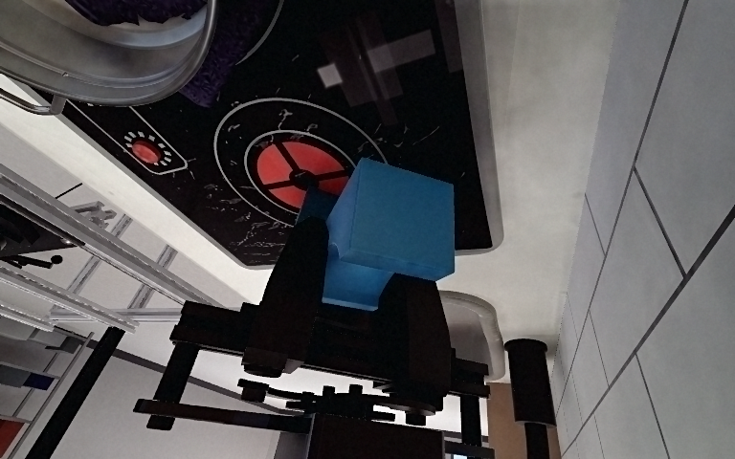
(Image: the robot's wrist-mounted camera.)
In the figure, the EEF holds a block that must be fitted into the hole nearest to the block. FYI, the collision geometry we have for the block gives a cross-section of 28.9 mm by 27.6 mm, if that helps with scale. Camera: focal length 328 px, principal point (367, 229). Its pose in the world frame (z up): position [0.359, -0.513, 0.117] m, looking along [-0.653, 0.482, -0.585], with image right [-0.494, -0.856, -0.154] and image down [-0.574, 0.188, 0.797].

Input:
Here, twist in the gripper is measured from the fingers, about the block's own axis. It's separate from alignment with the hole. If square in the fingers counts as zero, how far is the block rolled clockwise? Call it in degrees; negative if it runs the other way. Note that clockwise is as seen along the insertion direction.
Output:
-3
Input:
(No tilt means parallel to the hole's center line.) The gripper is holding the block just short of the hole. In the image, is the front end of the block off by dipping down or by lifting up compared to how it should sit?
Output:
up
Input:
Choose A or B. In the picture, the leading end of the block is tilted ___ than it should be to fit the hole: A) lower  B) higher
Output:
B
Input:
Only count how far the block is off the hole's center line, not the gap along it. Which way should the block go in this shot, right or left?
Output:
It should go left.
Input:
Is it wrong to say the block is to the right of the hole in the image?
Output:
No
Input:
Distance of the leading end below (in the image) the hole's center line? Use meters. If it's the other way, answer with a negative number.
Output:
-0.002
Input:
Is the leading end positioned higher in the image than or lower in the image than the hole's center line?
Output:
Higher
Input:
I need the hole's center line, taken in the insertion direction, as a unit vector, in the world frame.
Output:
[-0.62, 0.78, 0.00]
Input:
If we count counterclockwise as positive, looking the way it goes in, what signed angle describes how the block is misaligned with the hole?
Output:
5°
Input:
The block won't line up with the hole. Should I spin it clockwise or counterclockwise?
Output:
Spin it 5° clockwise.
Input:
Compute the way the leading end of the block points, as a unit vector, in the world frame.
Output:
[-0.62, 0.77, -0.15]
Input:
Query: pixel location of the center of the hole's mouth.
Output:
(336, 283)
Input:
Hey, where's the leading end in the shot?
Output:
(344, 273)
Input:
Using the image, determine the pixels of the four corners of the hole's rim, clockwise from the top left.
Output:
(307, 240), (376, 262), (367, 329), (288, 309)
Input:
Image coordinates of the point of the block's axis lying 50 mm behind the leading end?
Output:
(390, 229)
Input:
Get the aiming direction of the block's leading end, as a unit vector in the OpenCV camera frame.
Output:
[-0.33, 0.38, 0.86]
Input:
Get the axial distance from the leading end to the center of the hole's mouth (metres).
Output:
0.007 m
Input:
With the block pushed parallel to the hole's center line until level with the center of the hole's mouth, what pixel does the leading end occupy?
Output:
(339, 280)
